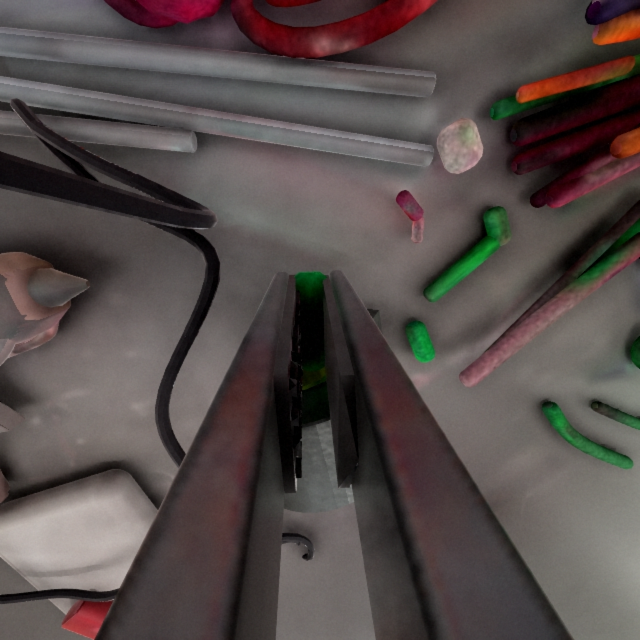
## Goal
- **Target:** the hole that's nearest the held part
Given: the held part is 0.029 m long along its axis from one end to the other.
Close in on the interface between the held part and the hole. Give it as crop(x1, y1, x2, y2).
crop(220, 200, 420, 400)
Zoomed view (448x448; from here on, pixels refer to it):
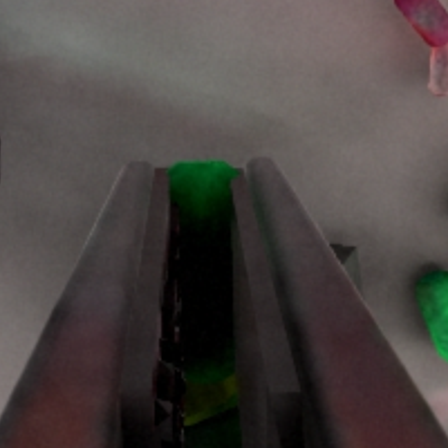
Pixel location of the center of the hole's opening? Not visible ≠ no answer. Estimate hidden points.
(187,384)
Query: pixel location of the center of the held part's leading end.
(207,374)
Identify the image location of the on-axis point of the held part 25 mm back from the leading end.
(201,190)
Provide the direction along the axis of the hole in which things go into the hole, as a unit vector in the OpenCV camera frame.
[0.20, 0.91, 0.35]
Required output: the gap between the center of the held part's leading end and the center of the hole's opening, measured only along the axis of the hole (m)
0.0027 m
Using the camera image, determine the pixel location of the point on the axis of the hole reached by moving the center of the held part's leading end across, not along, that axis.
(182,368)
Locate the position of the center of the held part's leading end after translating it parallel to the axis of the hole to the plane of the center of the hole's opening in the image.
(211,391)
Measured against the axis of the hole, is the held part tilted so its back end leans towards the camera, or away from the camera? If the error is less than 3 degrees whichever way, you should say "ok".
away
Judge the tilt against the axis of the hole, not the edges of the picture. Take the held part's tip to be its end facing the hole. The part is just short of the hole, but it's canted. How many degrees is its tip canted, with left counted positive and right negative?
+11.4°
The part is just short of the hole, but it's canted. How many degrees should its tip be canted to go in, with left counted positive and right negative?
-11.4°
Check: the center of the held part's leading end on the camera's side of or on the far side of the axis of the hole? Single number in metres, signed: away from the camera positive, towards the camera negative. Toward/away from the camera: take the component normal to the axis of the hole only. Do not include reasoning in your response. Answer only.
-0.0036
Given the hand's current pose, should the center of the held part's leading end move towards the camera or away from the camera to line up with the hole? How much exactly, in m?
away, 0.0036 m
